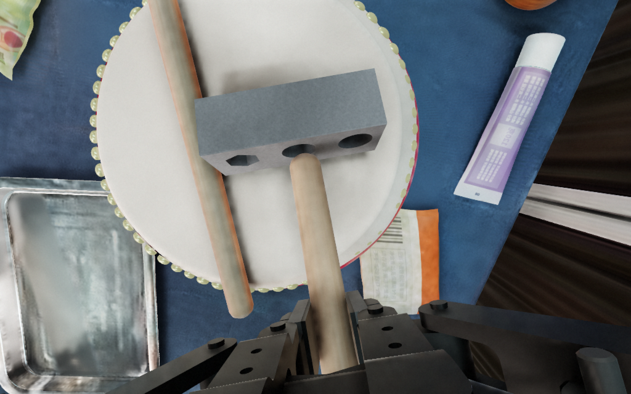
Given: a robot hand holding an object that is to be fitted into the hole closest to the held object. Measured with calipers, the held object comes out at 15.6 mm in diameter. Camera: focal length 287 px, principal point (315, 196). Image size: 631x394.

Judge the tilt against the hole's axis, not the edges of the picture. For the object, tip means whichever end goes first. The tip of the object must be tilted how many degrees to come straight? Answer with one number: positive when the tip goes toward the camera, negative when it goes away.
+5.2°
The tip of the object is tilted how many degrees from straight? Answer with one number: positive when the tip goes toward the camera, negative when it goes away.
-5.2°
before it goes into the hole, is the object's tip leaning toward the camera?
no
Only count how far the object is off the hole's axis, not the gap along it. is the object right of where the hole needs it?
yes
